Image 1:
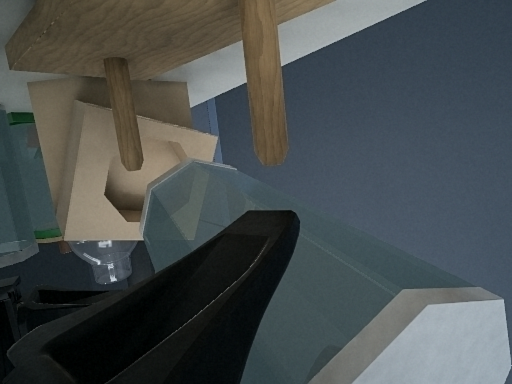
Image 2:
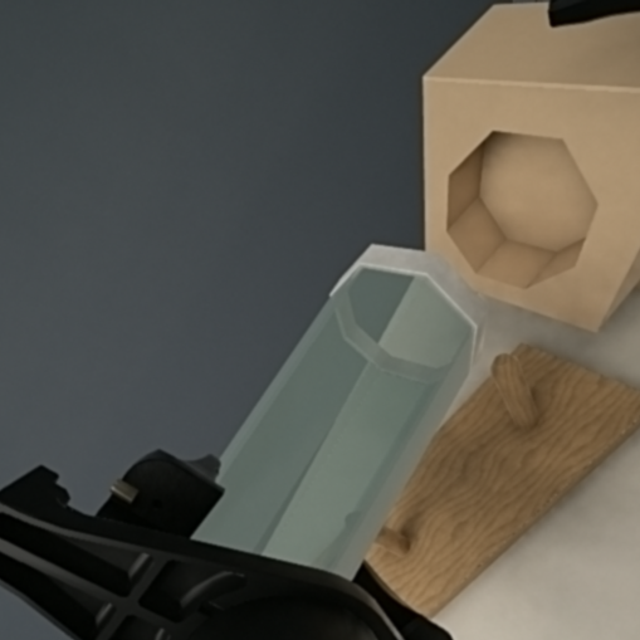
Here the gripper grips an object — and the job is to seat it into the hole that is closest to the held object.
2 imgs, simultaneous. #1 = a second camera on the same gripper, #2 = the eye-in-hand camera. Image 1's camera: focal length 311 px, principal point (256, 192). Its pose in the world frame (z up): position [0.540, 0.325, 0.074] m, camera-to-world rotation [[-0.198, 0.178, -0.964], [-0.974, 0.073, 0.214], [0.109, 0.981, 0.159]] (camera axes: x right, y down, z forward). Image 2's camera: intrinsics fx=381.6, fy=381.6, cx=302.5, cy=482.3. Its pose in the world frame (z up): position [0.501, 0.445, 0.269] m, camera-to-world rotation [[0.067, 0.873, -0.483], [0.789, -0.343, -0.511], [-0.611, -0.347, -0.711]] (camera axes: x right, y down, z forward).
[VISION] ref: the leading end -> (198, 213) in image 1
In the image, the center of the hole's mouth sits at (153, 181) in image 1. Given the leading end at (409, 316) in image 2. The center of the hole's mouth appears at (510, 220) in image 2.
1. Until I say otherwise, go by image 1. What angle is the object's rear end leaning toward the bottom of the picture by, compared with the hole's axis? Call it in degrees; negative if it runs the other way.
-3.5
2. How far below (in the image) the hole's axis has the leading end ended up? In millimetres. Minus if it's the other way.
4
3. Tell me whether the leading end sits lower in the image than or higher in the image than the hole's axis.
lower
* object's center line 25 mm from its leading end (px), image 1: (209, 224)
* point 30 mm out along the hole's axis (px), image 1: (165, 190)
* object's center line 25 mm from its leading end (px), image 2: (387, 352)
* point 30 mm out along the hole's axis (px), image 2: (477, 257)
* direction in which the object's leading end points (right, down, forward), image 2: [0.52, -0.83, 0.18]
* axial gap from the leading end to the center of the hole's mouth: 81 mm
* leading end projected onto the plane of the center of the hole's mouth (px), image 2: (501, 214)
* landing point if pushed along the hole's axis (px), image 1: (158, 184)
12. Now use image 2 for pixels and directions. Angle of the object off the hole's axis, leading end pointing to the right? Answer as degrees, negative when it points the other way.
-9.0
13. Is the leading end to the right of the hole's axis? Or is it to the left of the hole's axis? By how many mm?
left, 6 mm
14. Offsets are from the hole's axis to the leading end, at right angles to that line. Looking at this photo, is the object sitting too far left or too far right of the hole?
It's sitting too far left.
